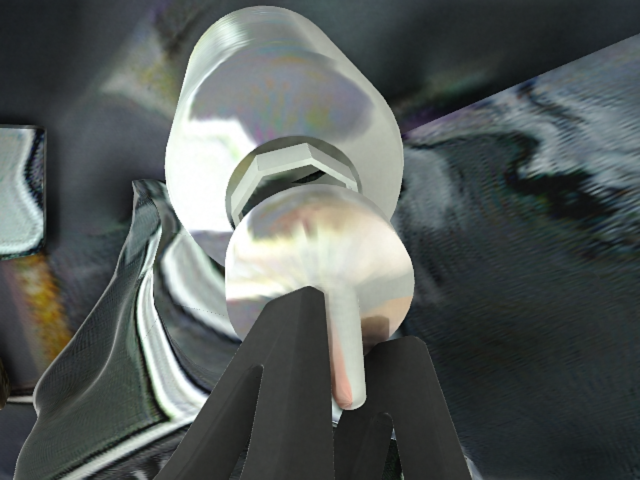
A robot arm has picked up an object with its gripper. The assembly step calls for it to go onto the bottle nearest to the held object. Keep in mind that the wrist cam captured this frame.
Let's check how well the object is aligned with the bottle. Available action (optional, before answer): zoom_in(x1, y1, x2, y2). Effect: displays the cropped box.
zoom_in(140, 80, 490, 430)
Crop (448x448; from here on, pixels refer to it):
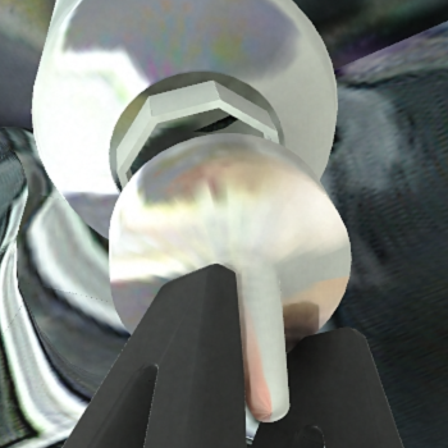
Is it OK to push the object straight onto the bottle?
No. Shift the object 3 mm closer to the camera. Then push it straight on.
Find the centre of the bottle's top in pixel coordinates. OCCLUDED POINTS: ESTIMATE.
(205, 182)
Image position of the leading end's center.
(221, 233)
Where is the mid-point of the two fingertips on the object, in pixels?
(267, 306)
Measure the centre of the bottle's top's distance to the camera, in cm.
13.5 cm
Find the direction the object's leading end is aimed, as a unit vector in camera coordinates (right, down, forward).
[-0.16, -0.48, 0.87]
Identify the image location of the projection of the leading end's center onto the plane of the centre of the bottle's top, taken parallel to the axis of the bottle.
(210, 194)
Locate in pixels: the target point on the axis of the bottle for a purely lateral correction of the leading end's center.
(214, 220)
